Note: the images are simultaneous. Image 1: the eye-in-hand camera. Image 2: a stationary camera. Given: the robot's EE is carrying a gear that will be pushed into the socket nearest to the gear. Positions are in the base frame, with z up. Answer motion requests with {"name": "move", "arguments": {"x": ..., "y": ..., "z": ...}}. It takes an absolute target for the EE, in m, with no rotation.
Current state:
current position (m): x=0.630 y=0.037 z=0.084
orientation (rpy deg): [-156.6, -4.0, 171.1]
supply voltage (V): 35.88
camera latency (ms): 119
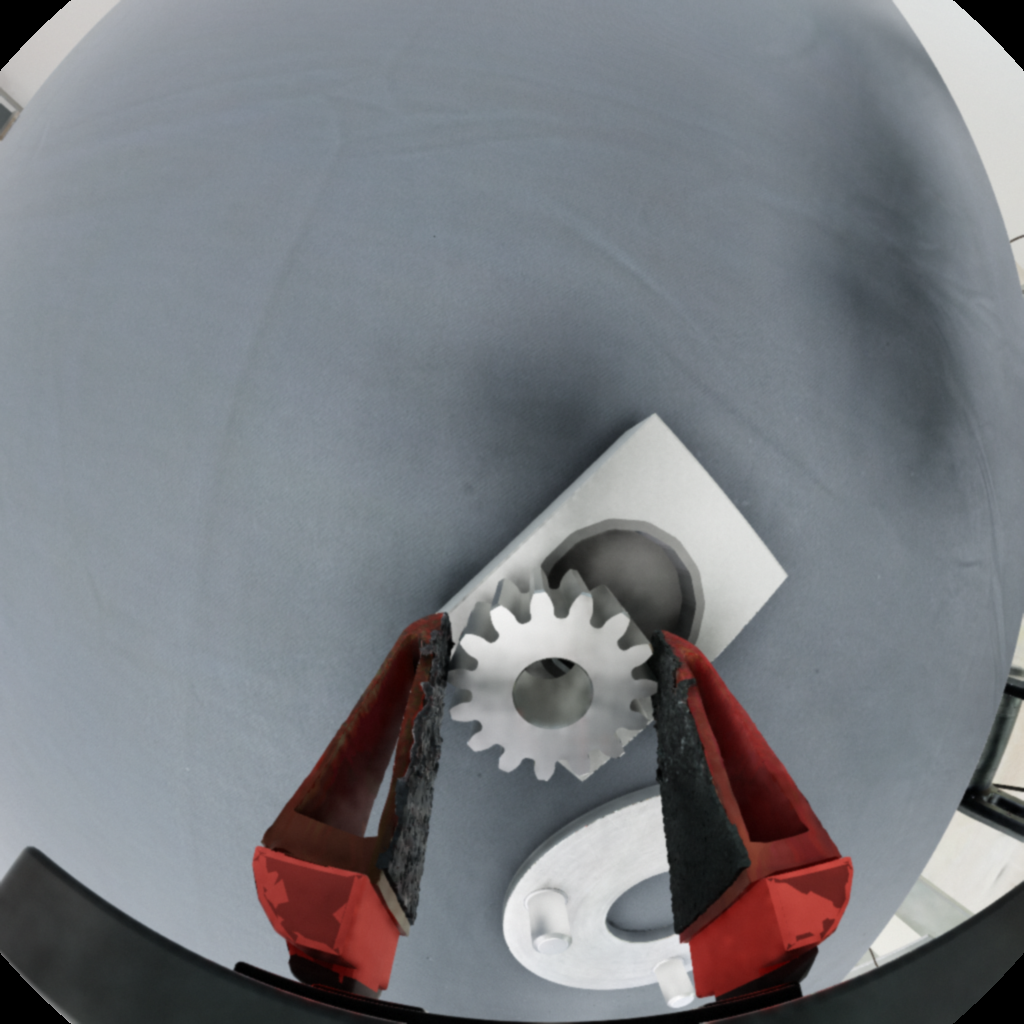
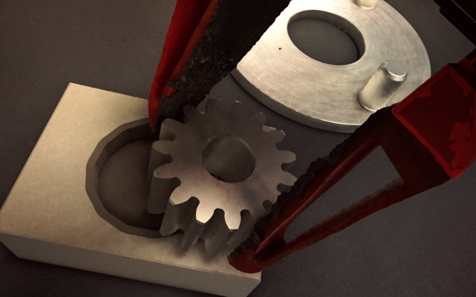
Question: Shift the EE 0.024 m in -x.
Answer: {"name": "move", "arguments": {"x": 0.606, "y": 0.037, "z": 0.084}}
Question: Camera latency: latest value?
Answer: 119 ms
